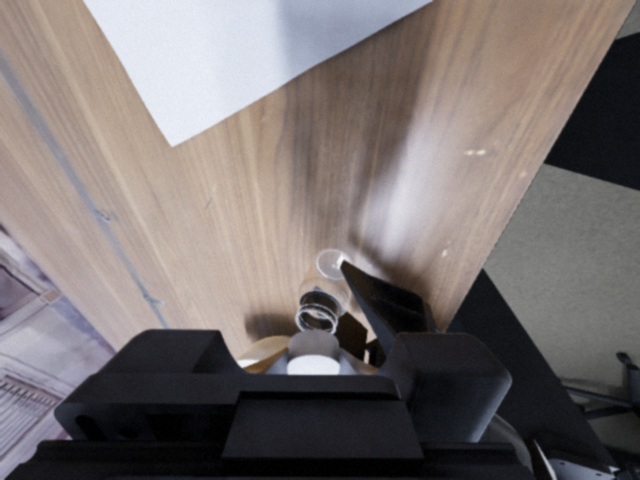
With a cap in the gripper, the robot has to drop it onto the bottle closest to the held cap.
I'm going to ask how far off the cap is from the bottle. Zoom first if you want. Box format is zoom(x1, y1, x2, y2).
zoom(260, 300, 360, 400)
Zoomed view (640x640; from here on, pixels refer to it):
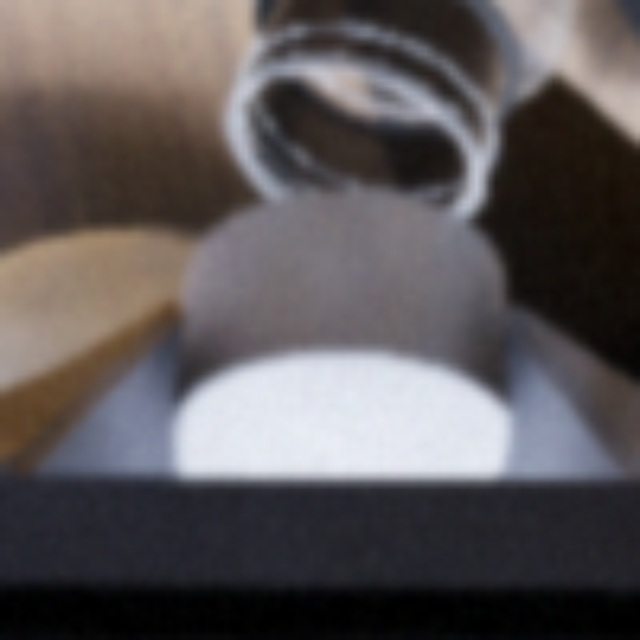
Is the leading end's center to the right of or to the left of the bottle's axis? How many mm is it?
4.2 mm right
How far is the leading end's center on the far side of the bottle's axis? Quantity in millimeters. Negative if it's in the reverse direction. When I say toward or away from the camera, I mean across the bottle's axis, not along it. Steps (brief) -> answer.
Leading end at (351, 282), bottle at (351, 159)
Gap along the axis ≈ 11.0 mm
Pushed straight on, it lands at (375, 199)
Its miss has a component of 30.4 px further from the camera
Scale that way ≈ 4.89 px/mm
Offset = 30.4 / 4.89 = 6.2 mm
Answer: 6.2
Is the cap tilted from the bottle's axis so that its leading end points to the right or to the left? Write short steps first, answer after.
Leading end at (351, 282)
10 mm back along its center line: (350, 370)
If it were straight, that would be at (327, 366)
The difference has a component of 23.3 px to the right
At about 9.16 px/mm, that's 23.3 / 9.16 = 2.5 mm
Its rear end leans asin(2.5 / 10) = 14° that way, so its leading end points to the left
Answer: Left
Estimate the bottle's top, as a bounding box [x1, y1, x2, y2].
[224, 64, 485, 245]
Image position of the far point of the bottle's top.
(330, 234)
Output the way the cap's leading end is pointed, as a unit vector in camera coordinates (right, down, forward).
[-0.01, -0.54, 0.84]
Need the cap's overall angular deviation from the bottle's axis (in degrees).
15
